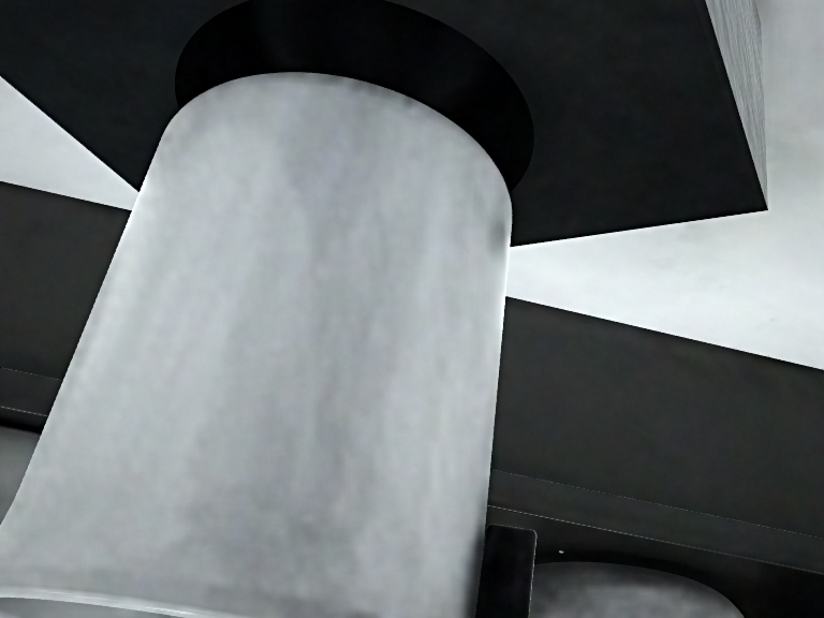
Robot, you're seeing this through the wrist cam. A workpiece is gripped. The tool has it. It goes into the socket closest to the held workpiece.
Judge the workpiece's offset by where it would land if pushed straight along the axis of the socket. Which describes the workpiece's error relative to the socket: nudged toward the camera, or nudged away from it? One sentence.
It's nudged toward the camera.
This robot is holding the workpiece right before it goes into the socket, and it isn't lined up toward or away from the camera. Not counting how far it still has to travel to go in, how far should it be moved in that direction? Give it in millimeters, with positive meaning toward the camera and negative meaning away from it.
-3 mm
